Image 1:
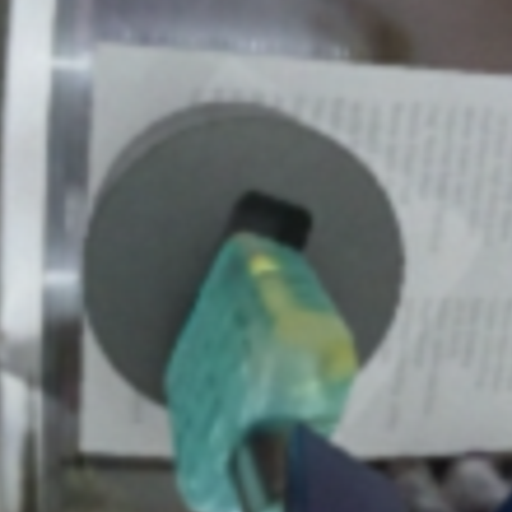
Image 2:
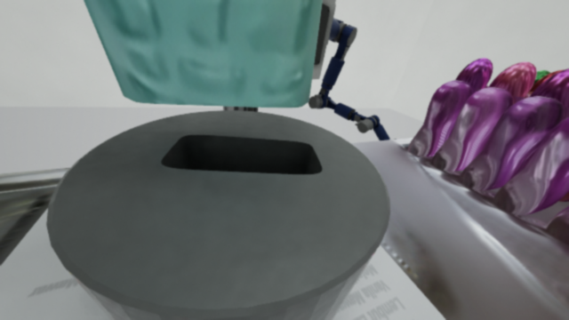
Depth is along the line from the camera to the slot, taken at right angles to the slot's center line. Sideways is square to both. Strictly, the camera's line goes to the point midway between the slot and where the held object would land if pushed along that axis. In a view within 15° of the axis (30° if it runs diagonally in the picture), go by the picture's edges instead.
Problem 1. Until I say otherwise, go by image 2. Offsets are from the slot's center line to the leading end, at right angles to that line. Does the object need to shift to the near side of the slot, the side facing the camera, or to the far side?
near

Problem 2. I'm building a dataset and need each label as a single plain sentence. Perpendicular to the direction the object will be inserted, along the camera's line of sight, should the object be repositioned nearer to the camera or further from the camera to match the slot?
It should be repositioned nearer to the camera.

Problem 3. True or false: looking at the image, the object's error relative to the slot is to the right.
False

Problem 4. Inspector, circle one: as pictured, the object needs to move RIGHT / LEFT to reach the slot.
Right

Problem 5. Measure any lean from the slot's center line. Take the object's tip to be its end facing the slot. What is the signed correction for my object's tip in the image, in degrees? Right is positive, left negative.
-4°

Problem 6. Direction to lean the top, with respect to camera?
Away from the camera.

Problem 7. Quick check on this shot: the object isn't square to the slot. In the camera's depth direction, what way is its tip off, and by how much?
Away from the camera, 2°

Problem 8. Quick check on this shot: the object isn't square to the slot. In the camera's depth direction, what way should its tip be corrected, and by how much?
Toward the camera, 2°
